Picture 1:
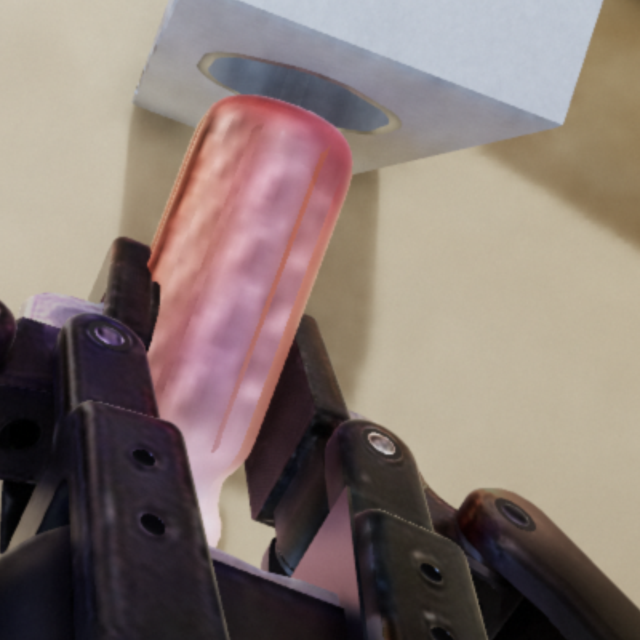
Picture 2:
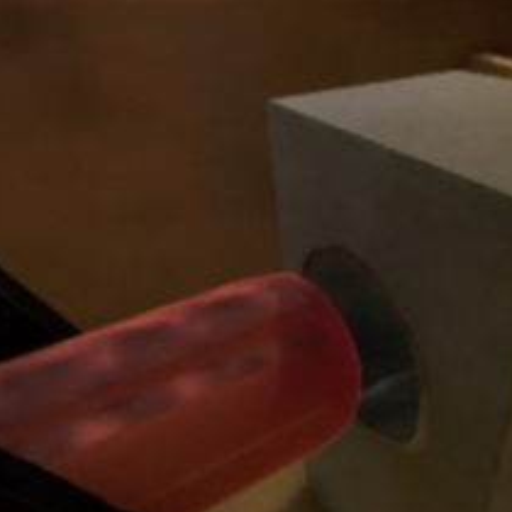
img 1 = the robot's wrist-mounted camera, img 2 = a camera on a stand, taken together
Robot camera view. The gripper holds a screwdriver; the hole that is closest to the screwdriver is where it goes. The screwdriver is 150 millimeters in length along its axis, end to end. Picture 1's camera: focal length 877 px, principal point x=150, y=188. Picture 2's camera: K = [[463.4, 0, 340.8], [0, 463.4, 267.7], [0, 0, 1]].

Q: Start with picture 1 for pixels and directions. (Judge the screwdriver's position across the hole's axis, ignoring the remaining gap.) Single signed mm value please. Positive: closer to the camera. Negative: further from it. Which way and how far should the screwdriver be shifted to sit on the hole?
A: -4
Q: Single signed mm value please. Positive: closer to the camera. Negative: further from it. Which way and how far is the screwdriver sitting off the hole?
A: 4
